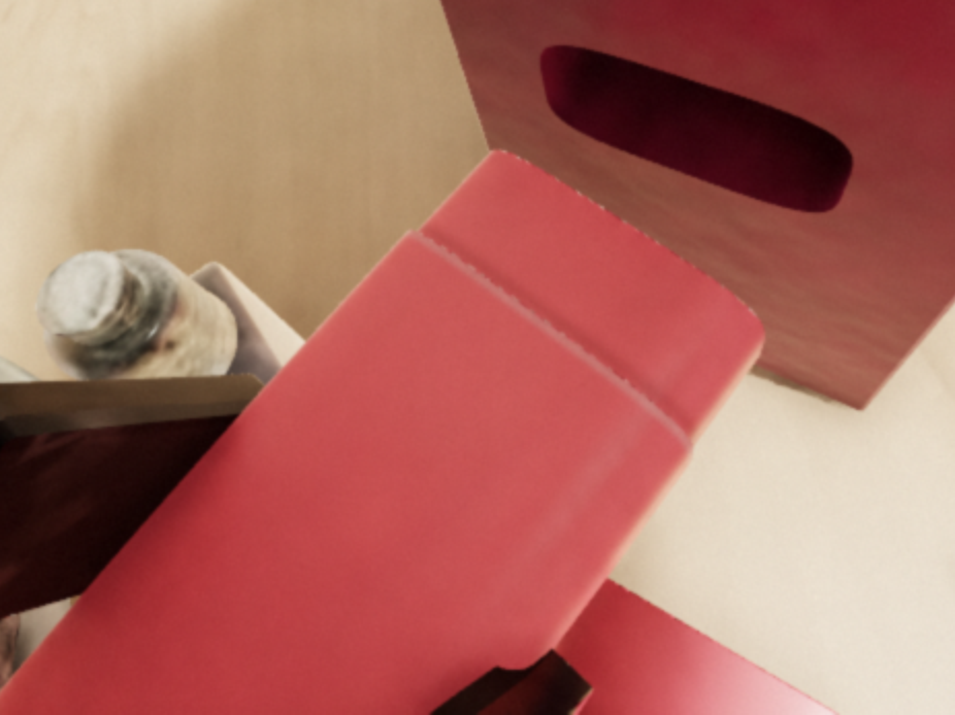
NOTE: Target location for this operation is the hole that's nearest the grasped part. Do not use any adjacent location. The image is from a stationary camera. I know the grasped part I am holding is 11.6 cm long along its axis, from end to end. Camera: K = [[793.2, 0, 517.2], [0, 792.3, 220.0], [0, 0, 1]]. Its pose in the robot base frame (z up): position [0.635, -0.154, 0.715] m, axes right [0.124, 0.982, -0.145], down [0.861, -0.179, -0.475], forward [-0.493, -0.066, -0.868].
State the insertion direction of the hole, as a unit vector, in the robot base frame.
[-0.81, 0.59, 0.00]

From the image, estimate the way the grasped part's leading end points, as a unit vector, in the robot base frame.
[-0.67, 0.74, 0.01]
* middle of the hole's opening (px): (683, 129)
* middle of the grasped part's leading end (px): (618, 251)
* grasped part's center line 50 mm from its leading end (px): (332, 596)
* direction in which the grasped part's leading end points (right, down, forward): [0.64, -0.72, 0.27]
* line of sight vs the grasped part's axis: 71 deg
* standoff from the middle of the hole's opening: 19.7 mm
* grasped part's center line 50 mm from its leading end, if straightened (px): (401, 656)
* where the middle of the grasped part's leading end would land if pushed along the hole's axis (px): (683, 129)
